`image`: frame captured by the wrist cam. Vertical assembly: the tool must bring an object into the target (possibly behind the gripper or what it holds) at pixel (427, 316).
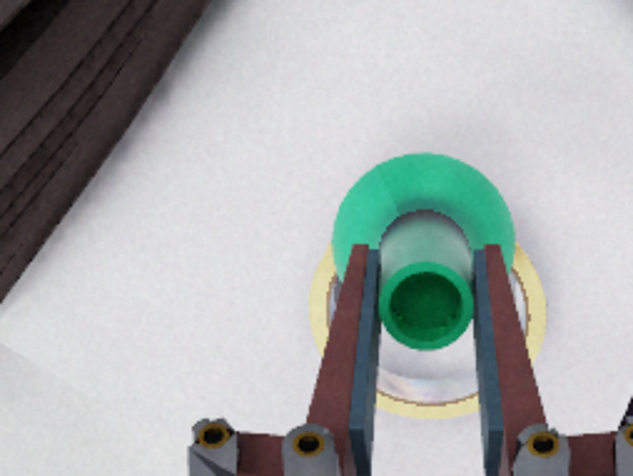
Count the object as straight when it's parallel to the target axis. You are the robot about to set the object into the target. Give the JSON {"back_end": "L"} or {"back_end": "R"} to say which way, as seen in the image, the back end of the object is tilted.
{"back_end": "R"}
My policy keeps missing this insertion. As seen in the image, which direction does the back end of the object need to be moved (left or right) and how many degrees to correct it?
Left, 4 degrees
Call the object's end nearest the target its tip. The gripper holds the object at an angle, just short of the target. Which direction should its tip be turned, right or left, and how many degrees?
Right, 4 degrees
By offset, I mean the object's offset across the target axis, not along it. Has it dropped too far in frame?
No
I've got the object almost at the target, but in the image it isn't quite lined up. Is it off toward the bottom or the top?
top
